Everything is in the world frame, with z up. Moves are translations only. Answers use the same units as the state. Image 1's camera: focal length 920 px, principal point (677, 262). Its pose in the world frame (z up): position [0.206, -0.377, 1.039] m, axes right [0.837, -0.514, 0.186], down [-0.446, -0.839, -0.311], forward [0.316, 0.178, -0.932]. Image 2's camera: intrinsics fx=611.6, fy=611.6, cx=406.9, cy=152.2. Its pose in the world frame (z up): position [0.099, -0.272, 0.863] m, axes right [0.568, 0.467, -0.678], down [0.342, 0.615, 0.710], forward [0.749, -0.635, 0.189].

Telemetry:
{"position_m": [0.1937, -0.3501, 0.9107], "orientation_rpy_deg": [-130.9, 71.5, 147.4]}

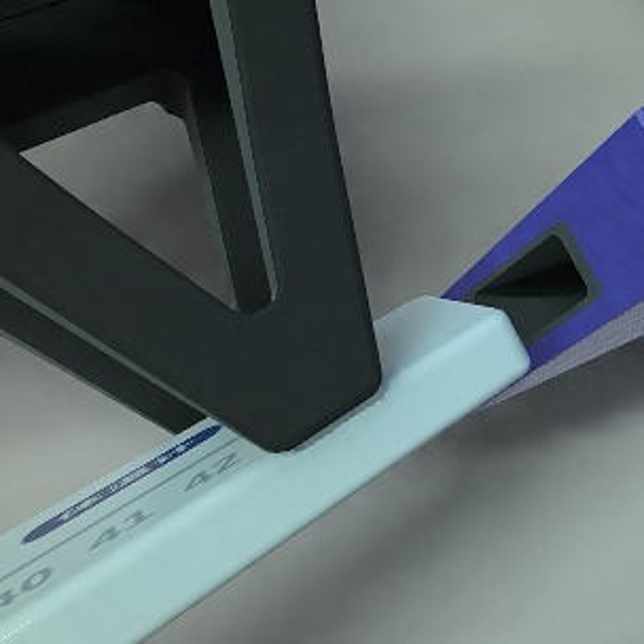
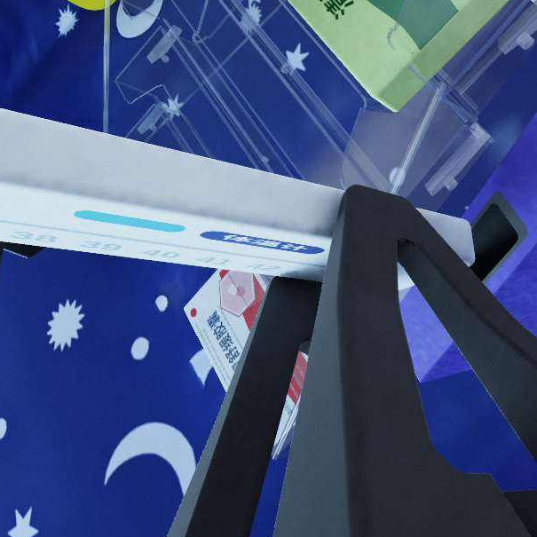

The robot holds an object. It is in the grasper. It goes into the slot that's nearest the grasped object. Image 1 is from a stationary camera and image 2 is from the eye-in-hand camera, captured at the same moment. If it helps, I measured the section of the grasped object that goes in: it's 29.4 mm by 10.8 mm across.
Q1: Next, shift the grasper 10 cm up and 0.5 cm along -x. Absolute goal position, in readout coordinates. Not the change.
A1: [0.1887, -0.3501, 1.0107]
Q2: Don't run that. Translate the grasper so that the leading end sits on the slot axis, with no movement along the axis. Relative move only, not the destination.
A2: [-0.0004, 0.0019, -0.0009]
